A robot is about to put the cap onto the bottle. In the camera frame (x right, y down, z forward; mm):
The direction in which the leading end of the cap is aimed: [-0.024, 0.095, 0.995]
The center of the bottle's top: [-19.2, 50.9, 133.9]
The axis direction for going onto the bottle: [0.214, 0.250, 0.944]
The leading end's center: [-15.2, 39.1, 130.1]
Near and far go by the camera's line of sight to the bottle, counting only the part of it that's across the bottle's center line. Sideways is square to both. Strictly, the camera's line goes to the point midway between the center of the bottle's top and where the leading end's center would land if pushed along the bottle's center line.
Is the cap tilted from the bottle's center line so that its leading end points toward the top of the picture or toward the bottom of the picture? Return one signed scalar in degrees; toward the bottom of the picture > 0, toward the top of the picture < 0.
-12
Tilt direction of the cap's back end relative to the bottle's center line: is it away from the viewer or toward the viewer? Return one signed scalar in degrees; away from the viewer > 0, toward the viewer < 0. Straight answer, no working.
-12
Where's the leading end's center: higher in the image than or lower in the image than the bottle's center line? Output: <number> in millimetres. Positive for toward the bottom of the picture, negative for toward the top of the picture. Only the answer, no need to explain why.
-9.2
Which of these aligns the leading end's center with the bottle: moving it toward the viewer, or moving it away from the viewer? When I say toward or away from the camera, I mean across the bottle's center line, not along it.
Away
